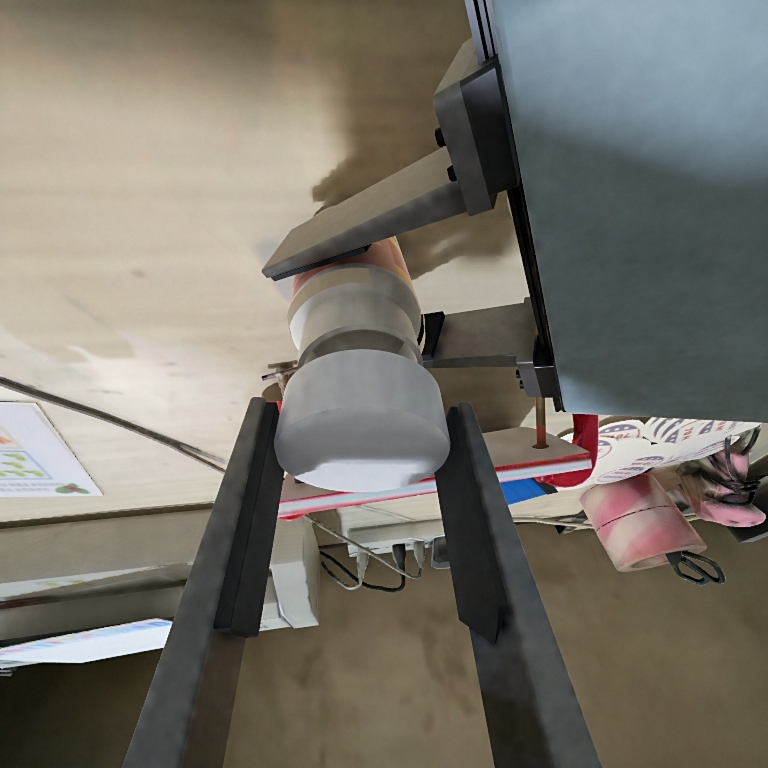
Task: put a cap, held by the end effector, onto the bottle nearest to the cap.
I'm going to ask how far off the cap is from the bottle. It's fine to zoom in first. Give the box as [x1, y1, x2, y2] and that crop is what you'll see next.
[190, 260, 430, 500]
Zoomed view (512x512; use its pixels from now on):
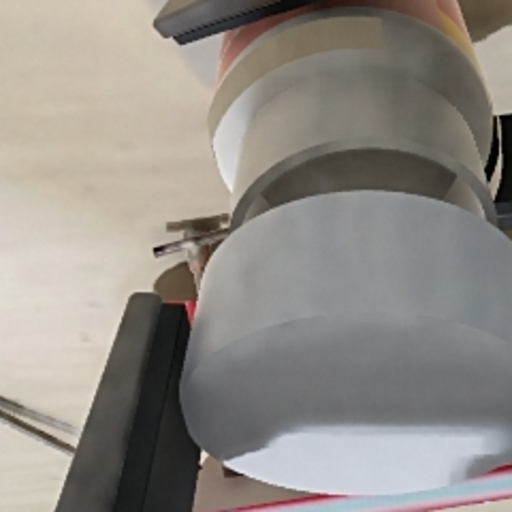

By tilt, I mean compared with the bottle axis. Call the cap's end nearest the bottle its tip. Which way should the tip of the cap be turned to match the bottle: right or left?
Left

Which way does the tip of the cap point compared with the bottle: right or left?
Right

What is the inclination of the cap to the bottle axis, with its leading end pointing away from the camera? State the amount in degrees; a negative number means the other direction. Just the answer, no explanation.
-3

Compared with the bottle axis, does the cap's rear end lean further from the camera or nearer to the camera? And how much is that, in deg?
Further, 3 degrees

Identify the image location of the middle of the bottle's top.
(366, 248)

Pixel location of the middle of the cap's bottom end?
(370, 311)

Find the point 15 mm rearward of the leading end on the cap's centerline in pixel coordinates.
(369, 394)

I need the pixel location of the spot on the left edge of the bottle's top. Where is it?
(229, 263)

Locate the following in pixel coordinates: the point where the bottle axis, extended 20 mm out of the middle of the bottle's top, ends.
(376, 340)

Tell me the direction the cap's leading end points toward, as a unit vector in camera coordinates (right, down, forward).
[-0.04, -0.75, 0.66]

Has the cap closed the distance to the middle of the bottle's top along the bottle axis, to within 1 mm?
No

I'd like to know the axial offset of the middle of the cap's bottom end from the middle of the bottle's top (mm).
14 mm

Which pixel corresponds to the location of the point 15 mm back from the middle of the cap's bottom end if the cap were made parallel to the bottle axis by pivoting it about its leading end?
(378, 391)

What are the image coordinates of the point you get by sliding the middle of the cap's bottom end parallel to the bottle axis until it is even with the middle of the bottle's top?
(363, 250)
